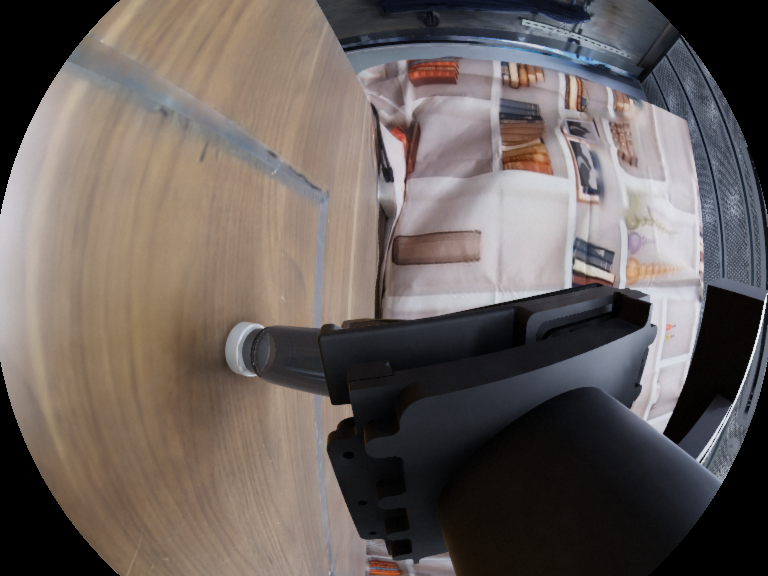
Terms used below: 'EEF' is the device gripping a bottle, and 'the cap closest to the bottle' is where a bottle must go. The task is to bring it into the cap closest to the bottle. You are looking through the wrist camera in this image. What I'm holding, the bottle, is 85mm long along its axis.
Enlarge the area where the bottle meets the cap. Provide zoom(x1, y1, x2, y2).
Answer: zoom(220, 270, 370, 420)
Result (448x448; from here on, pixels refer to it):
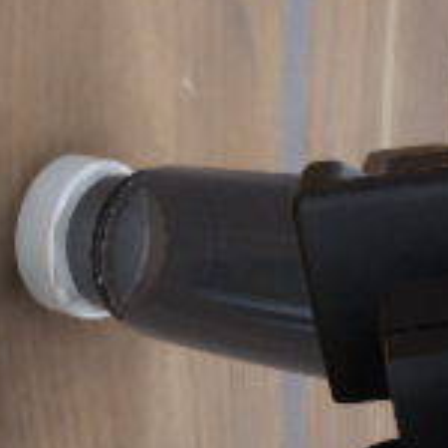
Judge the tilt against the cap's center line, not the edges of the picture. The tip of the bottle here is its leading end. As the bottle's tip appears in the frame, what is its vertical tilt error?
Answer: Tip tilted down
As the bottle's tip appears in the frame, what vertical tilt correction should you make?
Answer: Tip tilted up
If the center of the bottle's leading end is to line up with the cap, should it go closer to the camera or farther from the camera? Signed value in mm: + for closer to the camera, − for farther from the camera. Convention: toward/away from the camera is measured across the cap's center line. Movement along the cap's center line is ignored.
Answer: 0.1
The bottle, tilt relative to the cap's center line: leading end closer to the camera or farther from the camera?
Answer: farther
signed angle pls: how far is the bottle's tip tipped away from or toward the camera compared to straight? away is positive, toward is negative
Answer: +9°
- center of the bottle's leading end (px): (118, 243)
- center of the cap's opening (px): (104, 241)
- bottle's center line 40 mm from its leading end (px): (263, 268)
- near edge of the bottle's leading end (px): (67, 231)
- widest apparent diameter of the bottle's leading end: 139 px
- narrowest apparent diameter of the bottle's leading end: 99 px
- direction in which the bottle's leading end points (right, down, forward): [-0.93, 0.02, 0.36]
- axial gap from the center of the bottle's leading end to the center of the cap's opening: 4.0 mm
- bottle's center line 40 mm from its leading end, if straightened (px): (279, 277)
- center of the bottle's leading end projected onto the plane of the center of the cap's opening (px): (104, 240)
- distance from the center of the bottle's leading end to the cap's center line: 0.2 mm
